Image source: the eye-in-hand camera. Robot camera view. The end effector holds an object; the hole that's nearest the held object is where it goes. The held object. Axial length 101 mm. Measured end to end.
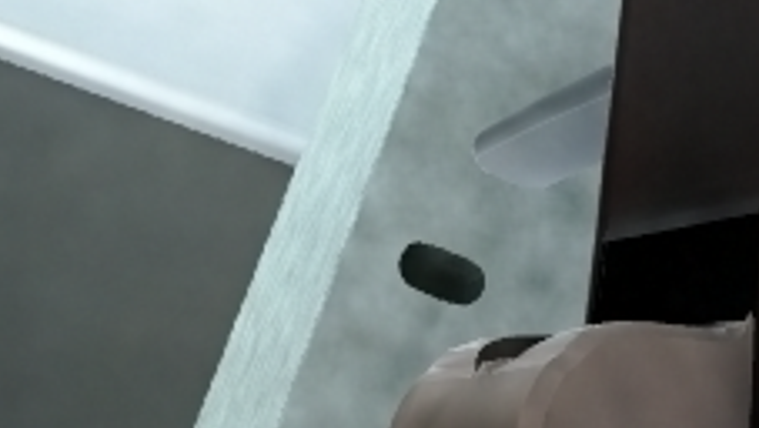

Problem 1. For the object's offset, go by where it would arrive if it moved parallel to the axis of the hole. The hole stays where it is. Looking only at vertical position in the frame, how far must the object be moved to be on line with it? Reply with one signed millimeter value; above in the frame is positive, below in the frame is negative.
-5.6 mm
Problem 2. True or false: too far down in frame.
False
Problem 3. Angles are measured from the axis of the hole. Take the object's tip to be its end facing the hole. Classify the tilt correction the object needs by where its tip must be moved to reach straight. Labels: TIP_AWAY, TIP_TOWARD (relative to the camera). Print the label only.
TIP_AWAY
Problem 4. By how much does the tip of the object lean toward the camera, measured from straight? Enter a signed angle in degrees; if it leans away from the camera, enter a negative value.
9°
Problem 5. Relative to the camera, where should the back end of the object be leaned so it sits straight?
Toward the camera
